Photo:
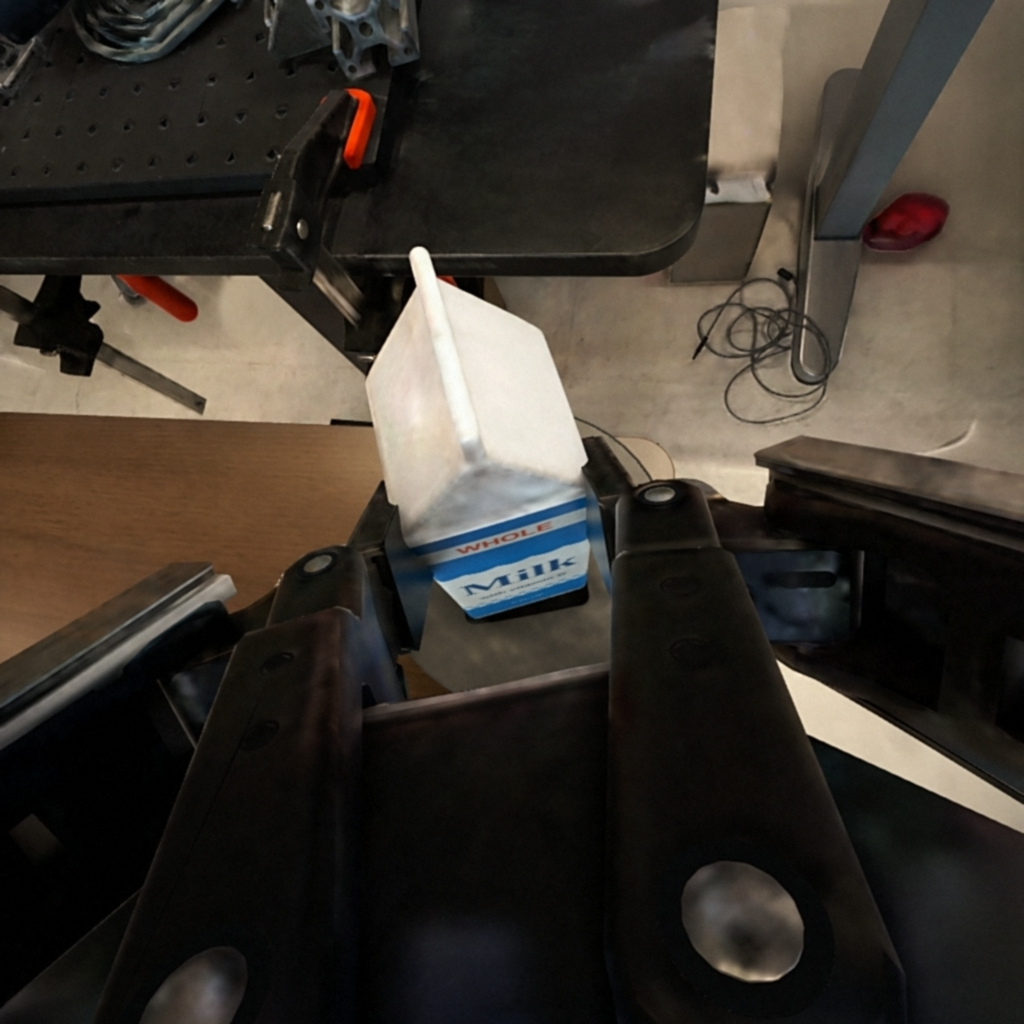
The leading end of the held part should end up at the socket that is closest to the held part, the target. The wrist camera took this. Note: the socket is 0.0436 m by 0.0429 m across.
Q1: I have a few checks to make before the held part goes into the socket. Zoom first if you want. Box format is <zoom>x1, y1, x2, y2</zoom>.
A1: <zoom>230, 310, 740, 820</zoom>
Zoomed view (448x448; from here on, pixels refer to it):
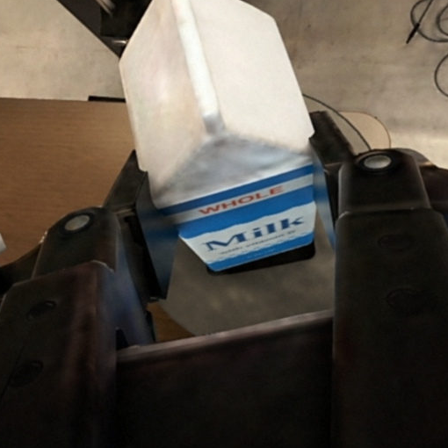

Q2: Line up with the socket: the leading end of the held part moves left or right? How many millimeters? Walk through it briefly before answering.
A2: Leading end at (249, 208), socket at (252, 212)
Gap along the axis ≈ 6.3 mm
Pushed straight in, it lands at (252, 210)
Its miss has a component of 0.3 px right
Scale that way ≈ 2.54 px/mm
Offset = 0.3 / 2.54 = 0.1 mm
=> 0.1 mm left

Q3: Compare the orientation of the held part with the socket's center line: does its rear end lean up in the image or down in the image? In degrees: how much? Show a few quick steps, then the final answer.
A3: Leading end at (249, 208)
50 mm back along its center line: (229, 154)
If it were straight, that would be at (211, 184)
The difference has a component of 29.8 px up in the image
At about 3.54 px/mm, that's 29.8 / 3.54 = 8.4 mm
Its rear end leans asin(8.4 / 50) = 10° that way, so its leading end points down in the image
=> 10° up

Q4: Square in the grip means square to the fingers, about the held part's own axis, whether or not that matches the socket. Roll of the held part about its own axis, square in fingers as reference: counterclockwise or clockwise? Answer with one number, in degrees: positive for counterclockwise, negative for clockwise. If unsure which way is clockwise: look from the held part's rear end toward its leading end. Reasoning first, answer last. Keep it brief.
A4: Across its leading end, its midline runs from (199, 222) to (298, 194)
Square in the fingers, that would run from (199, 218) to (299, 198)
So it's rolled about 5° counterclockwise
=> 5

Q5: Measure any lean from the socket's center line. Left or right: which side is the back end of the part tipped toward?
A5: Right

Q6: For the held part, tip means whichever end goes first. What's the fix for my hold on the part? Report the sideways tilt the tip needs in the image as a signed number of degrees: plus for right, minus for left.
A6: 5°

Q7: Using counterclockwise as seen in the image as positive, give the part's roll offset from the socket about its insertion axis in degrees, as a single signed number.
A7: 7

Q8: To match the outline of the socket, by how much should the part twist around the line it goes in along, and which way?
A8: Clockwise, 7°.
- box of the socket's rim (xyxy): [192, 146, 318, 278]
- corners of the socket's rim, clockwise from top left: (192, 169), (296, 146), (318, 258), (207, 278)
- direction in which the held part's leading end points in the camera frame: [0.11, 0.36, 0.93]
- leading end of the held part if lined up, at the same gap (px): (248, 210)
